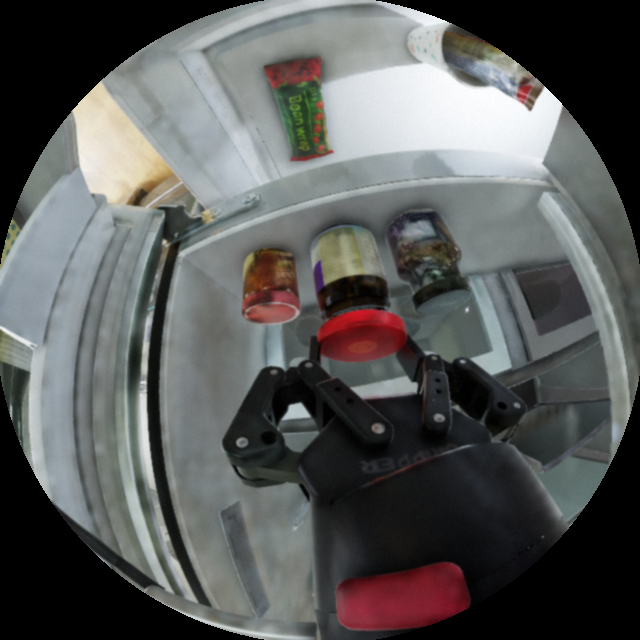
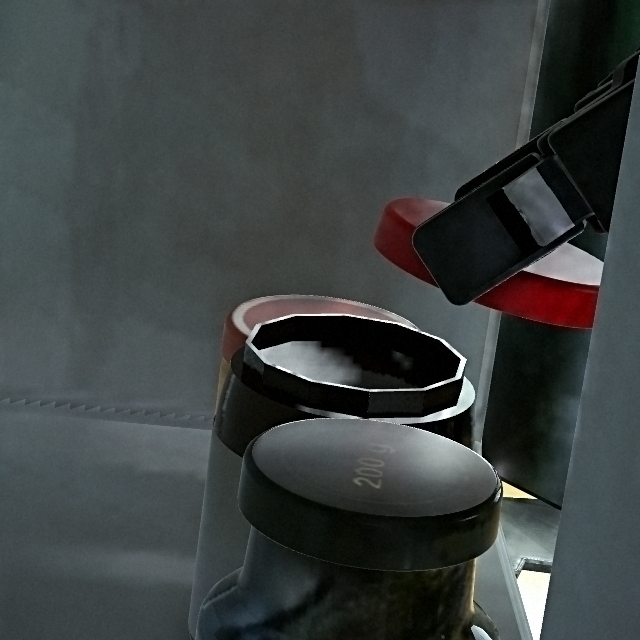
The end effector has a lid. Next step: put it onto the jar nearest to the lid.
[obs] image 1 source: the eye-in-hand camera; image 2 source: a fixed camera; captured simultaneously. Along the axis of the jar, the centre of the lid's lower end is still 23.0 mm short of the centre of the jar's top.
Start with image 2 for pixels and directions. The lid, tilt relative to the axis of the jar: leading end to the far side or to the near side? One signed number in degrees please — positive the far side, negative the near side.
-5

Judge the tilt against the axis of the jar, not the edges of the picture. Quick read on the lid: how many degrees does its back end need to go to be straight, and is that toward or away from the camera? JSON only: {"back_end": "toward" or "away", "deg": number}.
{"back_end": "toward", "deg": 5}

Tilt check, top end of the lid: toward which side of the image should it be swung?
Left

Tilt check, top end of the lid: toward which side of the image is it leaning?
Right

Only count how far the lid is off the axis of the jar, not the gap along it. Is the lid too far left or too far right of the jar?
right

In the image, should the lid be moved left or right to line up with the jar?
Left
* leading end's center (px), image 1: (361, 333)
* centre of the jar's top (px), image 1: (357, 318)
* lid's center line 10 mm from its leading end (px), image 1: (362, 346)
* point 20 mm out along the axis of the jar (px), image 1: (361, 340)
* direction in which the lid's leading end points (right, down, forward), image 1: [-0.01, -0.86, 0.51]
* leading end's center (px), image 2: (491, 280)
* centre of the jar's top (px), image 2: (356, 350)
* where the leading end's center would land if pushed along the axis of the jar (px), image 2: (478, 364)
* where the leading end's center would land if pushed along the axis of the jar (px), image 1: (355, 304)

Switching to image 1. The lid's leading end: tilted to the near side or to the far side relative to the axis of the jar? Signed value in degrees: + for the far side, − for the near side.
11

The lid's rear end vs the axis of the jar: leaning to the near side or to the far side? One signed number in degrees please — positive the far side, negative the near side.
-11

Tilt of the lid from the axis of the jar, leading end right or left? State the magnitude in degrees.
4° right

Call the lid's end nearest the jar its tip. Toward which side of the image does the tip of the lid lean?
Right
